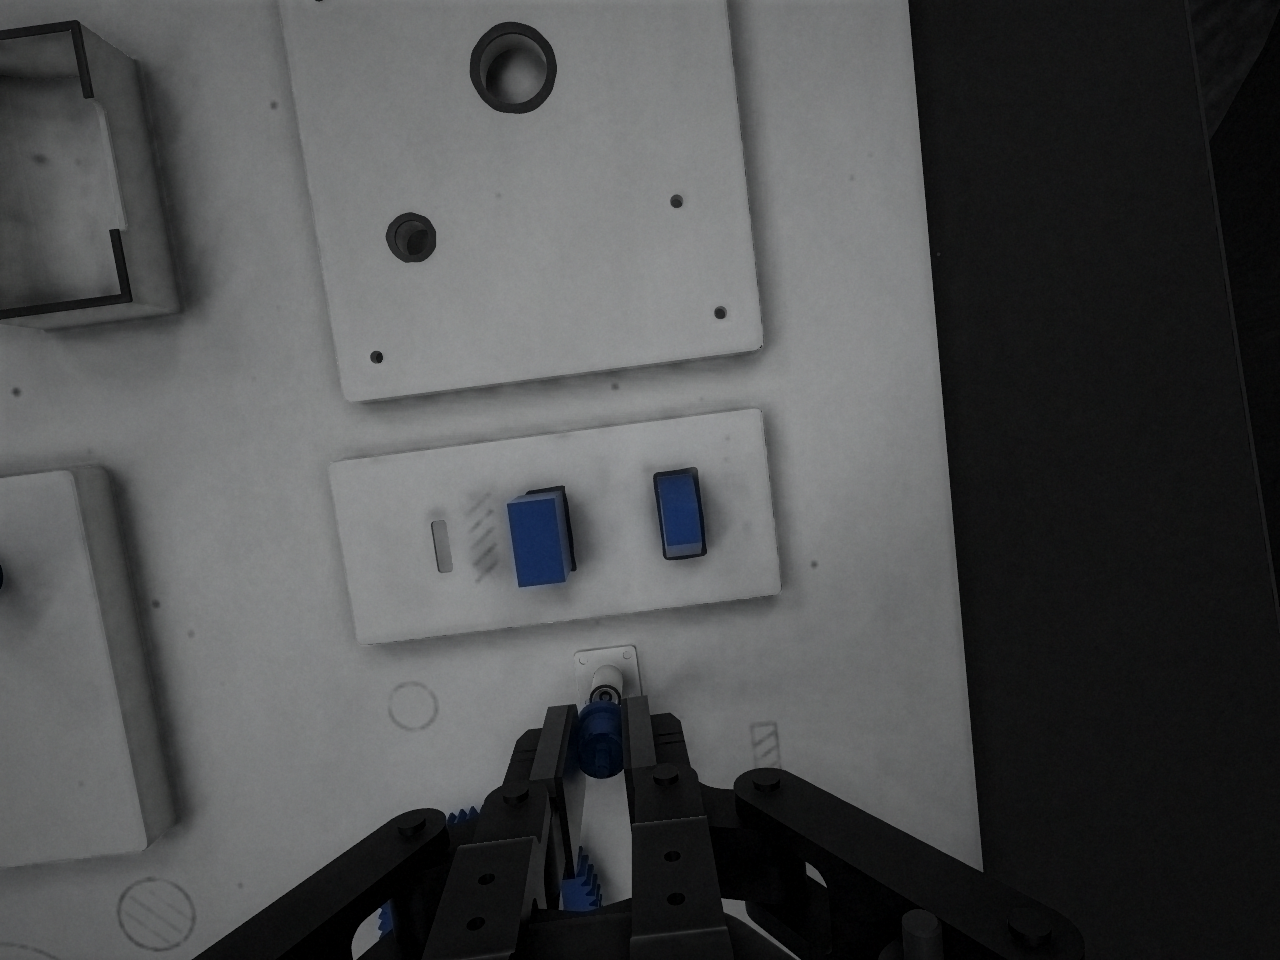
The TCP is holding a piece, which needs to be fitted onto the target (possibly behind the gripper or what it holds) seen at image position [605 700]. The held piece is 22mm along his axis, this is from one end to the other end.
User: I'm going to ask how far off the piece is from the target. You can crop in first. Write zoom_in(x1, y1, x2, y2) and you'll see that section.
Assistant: zoom_in(510, 650, 660, 800)
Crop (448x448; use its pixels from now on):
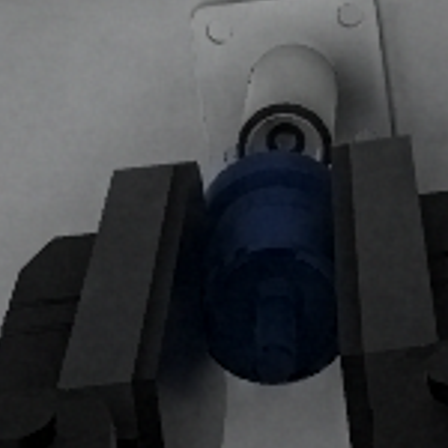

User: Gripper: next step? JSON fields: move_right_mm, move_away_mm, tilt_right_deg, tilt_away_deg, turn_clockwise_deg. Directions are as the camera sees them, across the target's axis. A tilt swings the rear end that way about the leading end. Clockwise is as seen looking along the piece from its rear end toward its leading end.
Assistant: {"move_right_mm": -0.1, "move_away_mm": -4.5, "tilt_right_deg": -3, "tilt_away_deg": -5, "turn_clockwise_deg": 0}
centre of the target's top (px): (284, 151)
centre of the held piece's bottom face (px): (276, 221)
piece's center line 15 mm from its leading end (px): (275, 318)
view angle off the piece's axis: 29.0°
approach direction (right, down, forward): [0.01, -0.10, 1.00]
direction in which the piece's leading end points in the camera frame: [-0.04, -0.18, 0.98]
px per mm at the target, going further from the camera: 11.0
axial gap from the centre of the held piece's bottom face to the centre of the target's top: 0.42 cm
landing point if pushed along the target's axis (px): (279, 200)
